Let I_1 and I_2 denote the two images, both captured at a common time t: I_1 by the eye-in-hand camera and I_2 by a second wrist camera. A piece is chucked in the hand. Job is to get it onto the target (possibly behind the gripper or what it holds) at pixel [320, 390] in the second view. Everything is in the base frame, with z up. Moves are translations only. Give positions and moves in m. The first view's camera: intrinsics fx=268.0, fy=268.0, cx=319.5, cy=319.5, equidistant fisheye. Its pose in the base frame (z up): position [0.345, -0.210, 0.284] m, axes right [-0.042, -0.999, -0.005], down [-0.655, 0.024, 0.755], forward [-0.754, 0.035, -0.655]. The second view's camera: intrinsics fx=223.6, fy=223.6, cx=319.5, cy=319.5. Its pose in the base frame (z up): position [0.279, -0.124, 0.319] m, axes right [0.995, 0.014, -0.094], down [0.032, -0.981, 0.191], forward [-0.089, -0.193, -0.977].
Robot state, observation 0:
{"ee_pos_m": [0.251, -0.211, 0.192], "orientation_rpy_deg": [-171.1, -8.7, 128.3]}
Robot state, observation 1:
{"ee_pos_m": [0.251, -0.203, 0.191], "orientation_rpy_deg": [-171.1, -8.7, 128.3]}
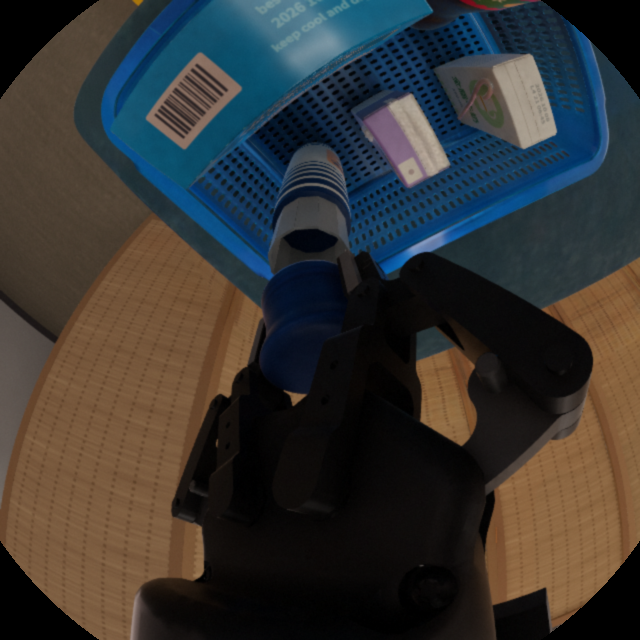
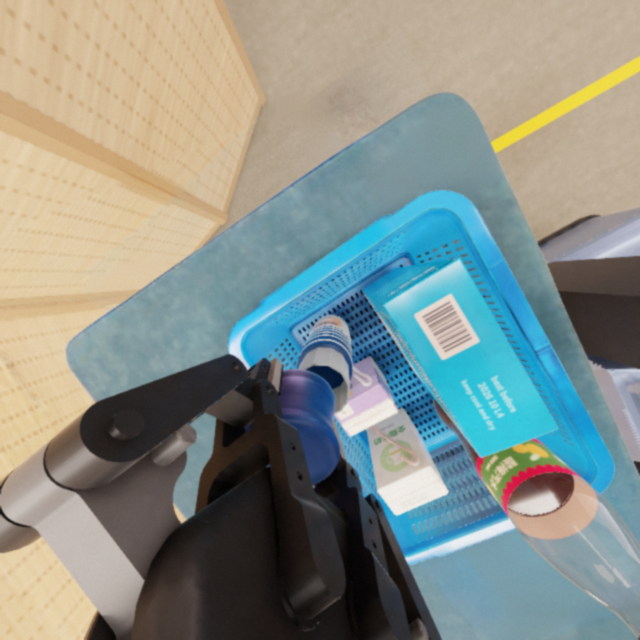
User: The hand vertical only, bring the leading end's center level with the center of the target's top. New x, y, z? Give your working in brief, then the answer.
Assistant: Now at [0.251, -0.203, 0.191]
Move by [0.000, 0.000, -0.014]
x: 0.251 + 0.000 = 0.251
y: -0.203 + 0.000 = -0.203
z: 0.191 - 0.014 = 0.177
So: [0.251, -0.203, 0.177]
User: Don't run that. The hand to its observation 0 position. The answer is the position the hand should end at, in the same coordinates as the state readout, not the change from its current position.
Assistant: [0.251, -0.211, 0.192]
